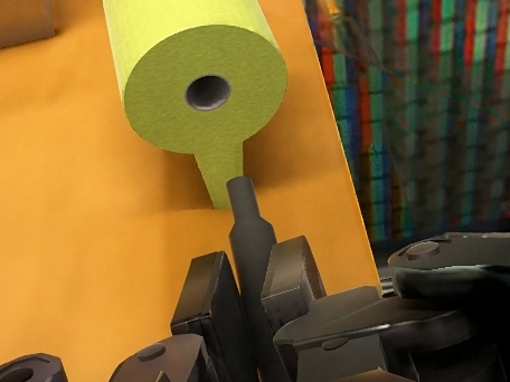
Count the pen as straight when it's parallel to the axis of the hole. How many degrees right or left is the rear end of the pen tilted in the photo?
4° left.
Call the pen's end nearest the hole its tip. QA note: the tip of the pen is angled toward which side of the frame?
Right
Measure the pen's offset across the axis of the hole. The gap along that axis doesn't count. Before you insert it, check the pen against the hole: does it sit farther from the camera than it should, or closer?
Closer
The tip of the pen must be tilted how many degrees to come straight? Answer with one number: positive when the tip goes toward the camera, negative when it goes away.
-12°
